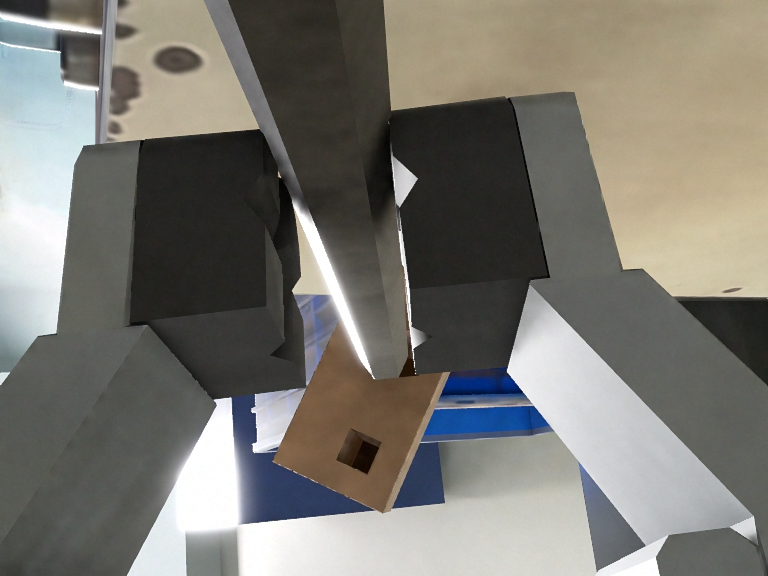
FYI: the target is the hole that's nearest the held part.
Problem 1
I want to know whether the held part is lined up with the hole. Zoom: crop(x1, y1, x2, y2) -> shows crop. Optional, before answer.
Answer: crop(310, 290, 450, 430)
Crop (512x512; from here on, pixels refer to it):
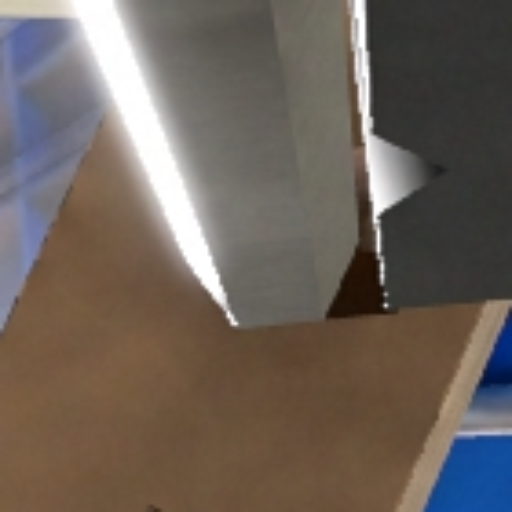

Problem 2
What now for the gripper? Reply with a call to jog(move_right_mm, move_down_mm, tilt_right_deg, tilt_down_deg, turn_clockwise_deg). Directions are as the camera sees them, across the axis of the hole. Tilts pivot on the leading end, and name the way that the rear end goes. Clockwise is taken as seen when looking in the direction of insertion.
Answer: jog(3.4, -3.5, -1, -1, 0)

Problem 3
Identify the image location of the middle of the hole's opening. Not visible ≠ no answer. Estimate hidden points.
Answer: (337, 233)

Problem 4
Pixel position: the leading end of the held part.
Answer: (273, 249)

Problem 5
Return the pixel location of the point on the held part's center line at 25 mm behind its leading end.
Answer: (252, 166)

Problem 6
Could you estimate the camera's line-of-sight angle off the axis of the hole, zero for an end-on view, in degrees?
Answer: 11

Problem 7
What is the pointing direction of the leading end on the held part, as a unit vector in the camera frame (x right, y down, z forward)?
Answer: [0.04, 0.26, 0.97]

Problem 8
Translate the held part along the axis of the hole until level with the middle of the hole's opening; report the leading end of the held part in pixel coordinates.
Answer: (284, 289)

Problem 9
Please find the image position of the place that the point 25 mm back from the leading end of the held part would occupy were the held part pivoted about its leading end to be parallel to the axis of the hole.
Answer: (246, 160)
